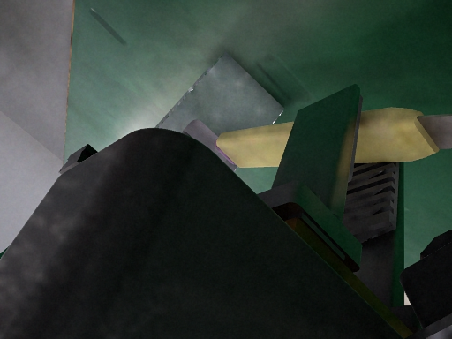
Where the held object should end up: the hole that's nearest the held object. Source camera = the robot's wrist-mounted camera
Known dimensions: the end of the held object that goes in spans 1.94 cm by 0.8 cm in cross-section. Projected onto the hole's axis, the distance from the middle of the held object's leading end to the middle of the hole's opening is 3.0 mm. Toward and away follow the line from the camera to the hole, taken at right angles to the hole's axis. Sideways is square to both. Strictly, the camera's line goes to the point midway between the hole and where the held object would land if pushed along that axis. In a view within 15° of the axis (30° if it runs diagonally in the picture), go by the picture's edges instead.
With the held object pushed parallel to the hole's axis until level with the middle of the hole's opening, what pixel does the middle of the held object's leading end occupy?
(223, 151)
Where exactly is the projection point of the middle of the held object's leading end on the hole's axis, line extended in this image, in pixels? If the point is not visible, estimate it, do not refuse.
(207, 143)
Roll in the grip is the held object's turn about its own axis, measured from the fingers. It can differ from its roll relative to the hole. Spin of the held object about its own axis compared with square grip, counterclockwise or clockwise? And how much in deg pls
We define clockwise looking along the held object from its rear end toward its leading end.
0 deg
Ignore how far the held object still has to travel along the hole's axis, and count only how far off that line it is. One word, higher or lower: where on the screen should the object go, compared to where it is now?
higher
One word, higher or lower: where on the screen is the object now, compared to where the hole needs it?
lower
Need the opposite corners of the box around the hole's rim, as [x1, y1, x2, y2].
[180, 119, 230, 168]
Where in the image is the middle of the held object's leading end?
(225, 150)
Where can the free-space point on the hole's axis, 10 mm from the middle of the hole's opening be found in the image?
(212, 141)
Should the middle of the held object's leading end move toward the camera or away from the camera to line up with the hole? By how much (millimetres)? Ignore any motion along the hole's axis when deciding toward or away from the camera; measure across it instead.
toward, 6.7 mm
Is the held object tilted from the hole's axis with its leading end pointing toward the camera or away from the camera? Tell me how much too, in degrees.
toward, 13 deg
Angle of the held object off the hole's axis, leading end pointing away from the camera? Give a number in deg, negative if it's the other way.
-13
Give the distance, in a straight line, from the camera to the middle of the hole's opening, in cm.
23.4 cm
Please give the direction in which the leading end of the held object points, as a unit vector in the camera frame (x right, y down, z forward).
[-0.55, 0.02, 0.83]
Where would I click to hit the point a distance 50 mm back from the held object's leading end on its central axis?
(295, 144)
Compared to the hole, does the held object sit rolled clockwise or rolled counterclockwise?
counterclockwise
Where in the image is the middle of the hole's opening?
(205, 144)
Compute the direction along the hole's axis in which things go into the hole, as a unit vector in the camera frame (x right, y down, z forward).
[-0.32, 0.08, 0.95]
